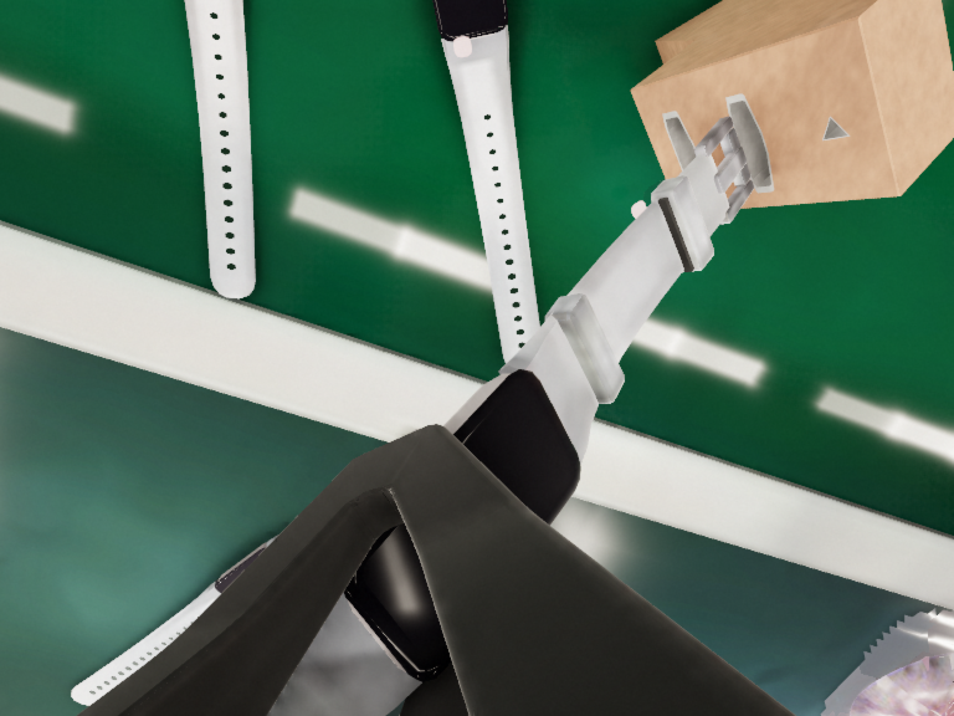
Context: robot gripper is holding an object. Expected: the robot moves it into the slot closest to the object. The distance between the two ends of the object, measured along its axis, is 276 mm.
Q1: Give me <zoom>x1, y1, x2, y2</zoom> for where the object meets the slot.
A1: <zoom>450, 10, 780, 340</zoom>
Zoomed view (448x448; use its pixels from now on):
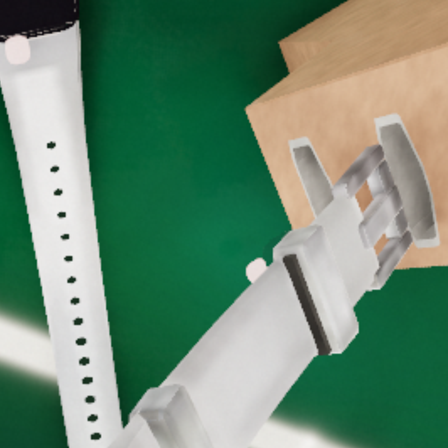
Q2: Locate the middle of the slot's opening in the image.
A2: [410, 183]
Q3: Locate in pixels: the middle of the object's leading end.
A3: [394, 193]
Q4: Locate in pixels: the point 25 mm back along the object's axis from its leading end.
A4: [341, 256]
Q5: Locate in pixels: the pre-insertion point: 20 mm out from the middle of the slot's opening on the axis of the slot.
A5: [347, 239]
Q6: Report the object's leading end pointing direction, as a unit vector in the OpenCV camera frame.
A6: [0.59, -0.60, 0.54]
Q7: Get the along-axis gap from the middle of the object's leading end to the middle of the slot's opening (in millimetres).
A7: 5
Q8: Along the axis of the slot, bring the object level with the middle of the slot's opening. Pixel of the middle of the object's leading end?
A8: [410, 179]
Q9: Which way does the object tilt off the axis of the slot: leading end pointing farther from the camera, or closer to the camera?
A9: Farther
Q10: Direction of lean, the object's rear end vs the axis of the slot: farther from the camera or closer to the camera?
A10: Closer
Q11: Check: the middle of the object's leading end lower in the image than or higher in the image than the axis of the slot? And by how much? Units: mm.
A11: 1 mm higher
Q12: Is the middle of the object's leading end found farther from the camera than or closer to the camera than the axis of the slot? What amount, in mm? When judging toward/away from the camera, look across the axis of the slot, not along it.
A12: 1 mm closer
